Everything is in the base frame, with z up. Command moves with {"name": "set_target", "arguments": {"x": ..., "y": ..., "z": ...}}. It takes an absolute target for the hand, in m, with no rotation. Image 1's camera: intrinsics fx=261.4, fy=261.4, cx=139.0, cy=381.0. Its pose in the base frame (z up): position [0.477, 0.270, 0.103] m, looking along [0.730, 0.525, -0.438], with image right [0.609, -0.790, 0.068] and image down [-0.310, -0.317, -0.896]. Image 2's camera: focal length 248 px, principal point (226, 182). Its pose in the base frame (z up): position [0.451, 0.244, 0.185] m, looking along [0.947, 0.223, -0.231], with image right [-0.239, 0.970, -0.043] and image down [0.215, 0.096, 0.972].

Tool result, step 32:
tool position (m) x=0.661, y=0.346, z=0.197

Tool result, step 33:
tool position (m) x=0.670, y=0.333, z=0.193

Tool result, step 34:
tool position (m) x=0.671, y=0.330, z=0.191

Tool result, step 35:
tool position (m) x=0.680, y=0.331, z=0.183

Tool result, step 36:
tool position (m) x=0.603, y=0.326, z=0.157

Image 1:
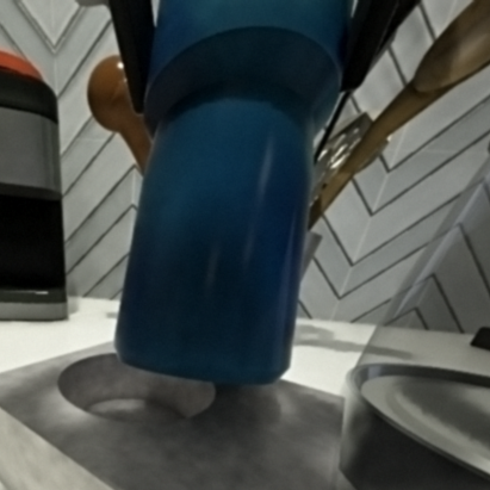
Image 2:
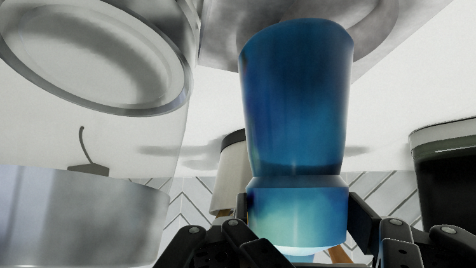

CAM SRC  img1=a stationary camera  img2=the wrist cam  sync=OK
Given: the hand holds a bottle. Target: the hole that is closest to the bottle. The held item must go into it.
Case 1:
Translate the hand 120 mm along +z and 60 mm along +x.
{"name": "set_target", "arguments": {"x": 0.663, "y": 0.326, "z": 0.277}}
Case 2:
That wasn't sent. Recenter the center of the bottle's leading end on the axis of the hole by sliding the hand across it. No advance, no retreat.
{"name": "set_target", "arguments": {"x": 0.594, "y": 0.349, "z": 0.157}}
